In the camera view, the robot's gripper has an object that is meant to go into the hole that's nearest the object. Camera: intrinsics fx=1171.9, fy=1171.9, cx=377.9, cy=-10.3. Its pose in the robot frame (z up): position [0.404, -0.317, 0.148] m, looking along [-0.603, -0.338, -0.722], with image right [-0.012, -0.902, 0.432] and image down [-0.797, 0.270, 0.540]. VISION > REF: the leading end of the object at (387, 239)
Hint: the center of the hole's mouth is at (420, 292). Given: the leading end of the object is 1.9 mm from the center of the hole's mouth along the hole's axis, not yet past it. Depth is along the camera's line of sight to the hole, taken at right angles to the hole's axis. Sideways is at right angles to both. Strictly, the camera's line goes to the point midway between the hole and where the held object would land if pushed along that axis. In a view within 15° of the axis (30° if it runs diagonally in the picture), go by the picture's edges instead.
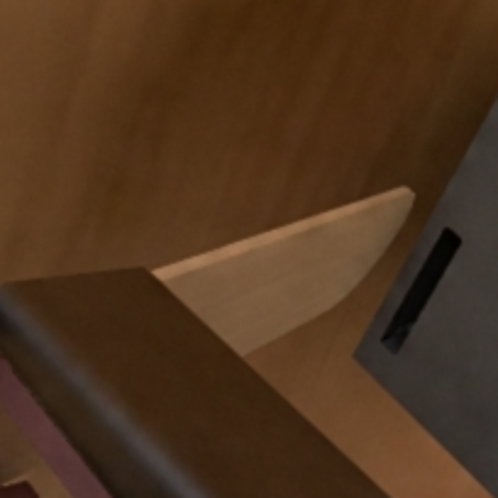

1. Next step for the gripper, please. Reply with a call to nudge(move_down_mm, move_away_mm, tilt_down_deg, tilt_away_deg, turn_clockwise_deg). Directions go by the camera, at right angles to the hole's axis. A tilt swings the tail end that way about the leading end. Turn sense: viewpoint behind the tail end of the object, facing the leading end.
nudge(10.9, -0.1, -1, 17, -1)
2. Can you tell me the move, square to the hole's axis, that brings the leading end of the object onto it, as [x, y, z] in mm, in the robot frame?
[-6.2, -0.9, 8.9]
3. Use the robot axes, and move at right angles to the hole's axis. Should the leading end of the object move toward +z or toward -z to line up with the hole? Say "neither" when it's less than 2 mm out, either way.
+z
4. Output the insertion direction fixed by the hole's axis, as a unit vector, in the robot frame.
[-0.44, -0.81, -0.38]
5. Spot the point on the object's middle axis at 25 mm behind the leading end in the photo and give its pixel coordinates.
(335, 262)
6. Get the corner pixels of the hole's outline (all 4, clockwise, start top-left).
(446, 224), (463, 240), (395, 357), (379, 341)
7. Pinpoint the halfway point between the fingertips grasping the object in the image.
(7, 437)
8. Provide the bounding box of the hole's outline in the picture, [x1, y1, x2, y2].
[379, 224, 463, 357]
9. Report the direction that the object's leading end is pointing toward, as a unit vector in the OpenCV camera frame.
[0.34, 0.05, 0.94]
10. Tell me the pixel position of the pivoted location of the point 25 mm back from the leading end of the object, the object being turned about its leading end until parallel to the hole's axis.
(300, 277)
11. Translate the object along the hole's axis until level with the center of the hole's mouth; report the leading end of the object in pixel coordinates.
(393, 236)
